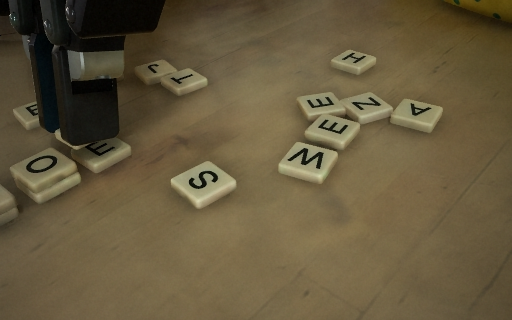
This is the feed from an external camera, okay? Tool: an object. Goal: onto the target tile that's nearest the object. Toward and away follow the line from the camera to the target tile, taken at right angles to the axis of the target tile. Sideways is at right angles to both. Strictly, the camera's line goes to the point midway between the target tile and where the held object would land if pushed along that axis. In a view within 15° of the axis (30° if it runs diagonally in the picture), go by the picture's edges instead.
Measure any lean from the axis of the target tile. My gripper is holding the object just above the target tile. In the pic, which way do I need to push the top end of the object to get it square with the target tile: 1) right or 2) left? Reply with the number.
1

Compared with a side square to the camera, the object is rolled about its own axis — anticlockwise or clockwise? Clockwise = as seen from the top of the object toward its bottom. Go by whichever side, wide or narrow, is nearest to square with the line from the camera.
anticlockwise

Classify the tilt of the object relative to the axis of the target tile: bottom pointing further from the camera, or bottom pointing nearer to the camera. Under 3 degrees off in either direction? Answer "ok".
nearer

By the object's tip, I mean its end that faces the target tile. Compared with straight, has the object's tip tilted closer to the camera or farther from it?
Closer to the camera.
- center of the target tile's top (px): [100, 147]
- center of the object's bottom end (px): [86, 134]
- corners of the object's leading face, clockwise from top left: [55, 138], [95, 119], [118, 129], [76, 150]
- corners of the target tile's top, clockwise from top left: [68, 149], [106, 130], [132, 145], [93, 166]
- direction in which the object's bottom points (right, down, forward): [0.14, 0.84, 0.53]
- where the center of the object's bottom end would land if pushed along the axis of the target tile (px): [90, 149]
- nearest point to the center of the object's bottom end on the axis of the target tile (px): [96, 132]
